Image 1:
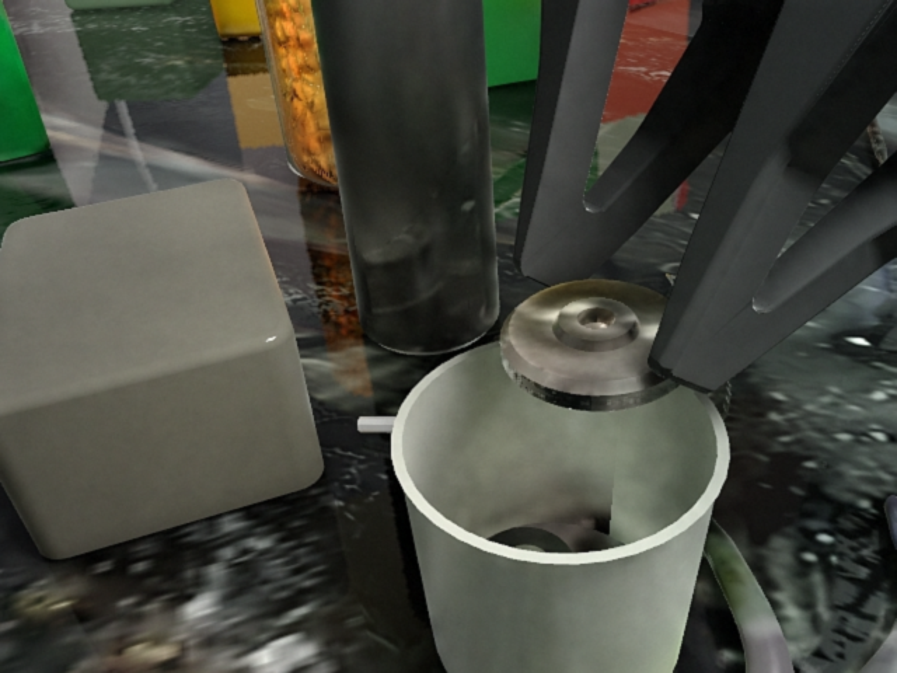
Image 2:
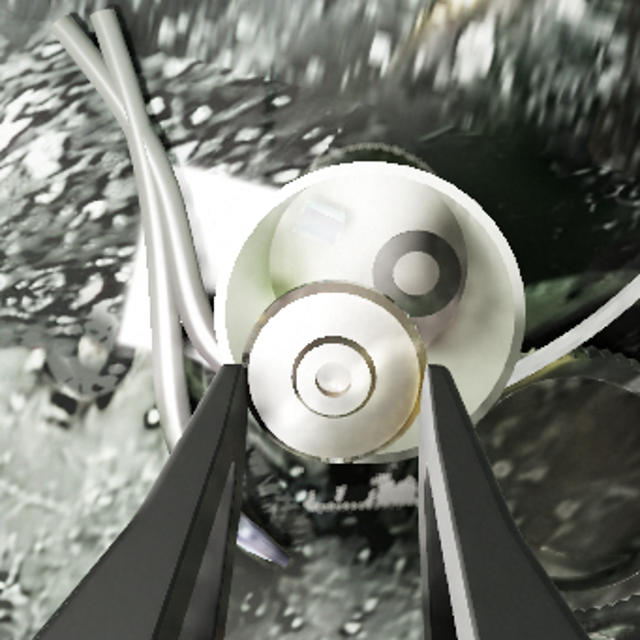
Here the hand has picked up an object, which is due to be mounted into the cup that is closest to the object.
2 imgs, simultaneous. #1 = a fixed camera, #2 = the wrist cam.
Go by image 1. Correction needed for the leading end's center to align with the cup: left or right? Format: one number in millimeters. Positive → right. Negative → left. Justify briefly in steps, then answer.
Leading end at (595, 353), cup at (555, 429)
Gap along the axis ≈ 18.9 mm
Pushed straight in, it lands at (592, 438)
Its miss has a component of 36.8 px right
Scale that way ≈ 5.64 px/mm
Offset = 36.8 / 5.64 = 6.5 mm
Answer: -6.5
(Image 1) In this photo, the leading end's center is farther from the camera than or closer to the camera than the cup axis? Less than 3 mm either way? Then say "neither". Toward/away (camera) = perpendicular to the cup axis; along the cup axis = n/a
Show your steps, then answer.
Image 1: leading end at (595, 353), cup at (555, 429)
Image 2: leading end at (334, 367), cup at (368, 318)
Let g be the gap along the axis, d the offset away from image 1's camera, and s the offset to the right in image 1
s ≈ 6.5 mm
In image 1 it looks 12.6 mm out along the axis: 0.74 g + 0.67 d - 0.02 s = 12.6
In image 2 it looks -5.7 mm across the axis (right is positive): 0.76 d - 0.65 s = -5.7
Solving: g = 19.0 mm, d = -1.9 mm
Answer: neither
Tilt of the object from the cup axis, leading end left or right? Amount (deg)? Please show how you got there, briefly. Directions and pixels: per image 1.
Leading end at (595, 353)
10 mm back along its center line: (596, 302)
If it were straight, that would be at (598, 301)
The difference has a component of 2.0 px left
At about 6.49 px/mm, that's 2.0 / 6.49 = 0.3 mm
Its rear end leans asin(0.3 / 10) = 2° that way, so its leading end points right
Answer: Right, 2°
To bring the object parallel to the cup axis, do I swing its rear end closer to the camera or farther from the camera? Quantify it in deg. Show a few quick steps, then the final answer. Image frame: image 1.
If it were straight, the object would be seen about 54° from end-on
It's seen about 53° from end-on
Its rear end leans 54 - 53 = 1° closer to the camera, so its leading end points farther from the camera
Answer: Farther, 1°
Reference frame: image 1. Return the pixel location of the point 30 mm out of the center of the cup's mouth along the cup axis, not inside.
(556, 288)
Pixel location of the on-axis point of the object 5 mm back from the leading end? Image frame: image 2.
(333, 376)
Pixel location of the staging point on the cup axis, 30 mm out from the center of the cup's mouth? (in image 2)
(368, 367)
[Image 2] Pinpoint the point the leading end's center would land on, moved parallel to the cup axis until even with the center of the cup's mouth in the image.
(338, 337)
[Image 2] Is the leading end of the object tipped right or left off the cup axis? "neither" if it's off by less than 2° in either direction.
neither
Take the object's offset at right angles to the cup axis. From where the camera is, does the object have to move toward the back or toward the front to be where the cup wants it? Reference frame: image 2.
front
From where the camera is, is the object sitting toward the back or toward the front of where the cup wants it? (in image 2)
back
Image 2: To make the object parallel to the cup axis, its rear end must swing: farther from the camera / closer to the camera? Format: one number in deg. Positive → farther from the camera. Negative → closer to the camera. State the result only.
2
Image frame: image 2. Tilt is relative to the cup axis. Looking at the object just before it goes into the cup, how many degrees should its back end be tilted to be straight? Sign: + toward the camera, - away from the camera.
-2°
